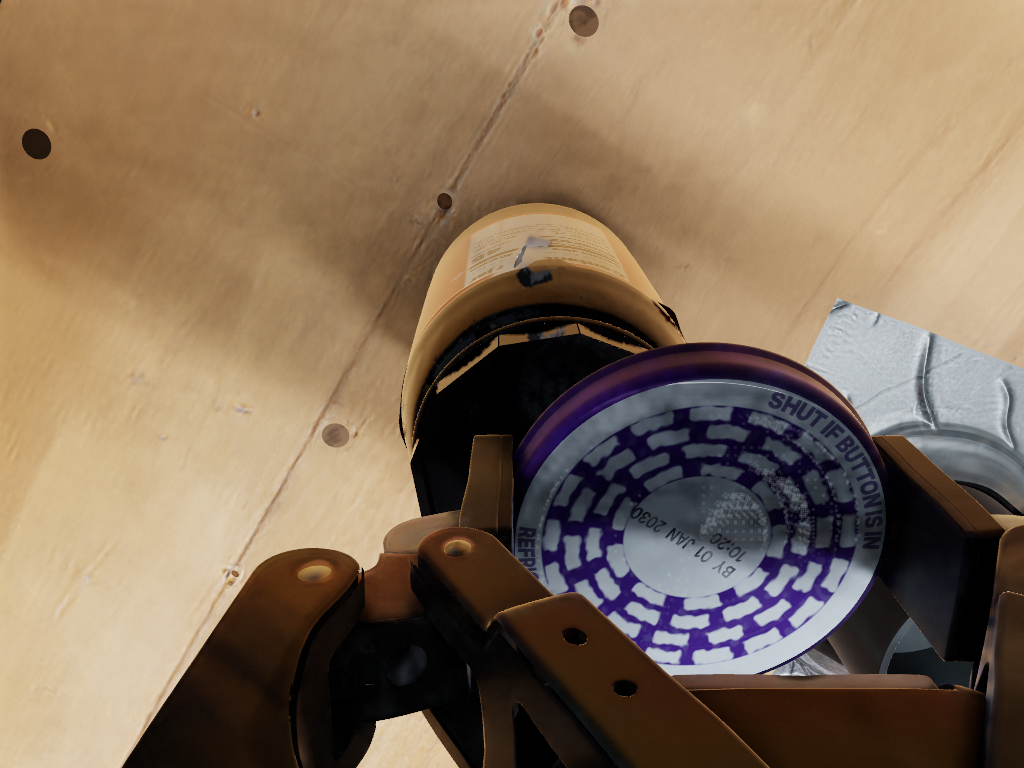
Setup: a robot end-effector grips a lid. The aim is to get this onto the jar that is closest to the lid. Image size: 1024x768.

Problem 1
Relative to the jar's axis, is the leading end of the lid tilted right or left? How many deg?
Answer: Right, 2 degrees
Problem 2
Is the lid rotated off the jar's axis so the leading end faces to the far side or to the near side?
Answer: Near side
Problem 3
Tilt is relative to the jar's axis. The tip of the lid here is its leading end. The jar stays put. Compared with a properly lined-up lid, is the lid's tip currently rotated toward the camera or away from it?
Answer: The tip is rotated 5° toward the camera.
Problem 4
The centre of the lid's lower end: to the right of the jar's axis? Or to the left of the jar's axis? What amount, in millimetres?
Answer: Right, 21.5 mm
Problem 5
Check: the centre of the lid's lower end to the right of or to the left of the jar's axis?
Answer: Right
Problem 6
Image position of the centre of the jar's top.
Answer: (559, 476)
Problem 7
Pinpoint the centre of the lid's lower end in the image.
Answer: (689, 514)
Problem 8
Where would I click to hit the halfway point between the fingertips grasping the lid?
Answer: (676, 468)
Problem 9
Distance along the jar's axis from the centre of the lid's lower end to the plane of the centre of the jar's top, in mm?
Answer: 23.3 mm
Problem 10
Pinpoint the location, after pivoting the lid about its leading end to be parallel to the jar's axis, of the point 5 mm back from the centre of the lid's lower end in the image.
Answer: (694, 528)
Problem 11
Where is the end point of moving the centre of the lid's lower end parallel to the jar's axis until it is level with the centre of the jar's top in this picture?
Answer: (665, 459)
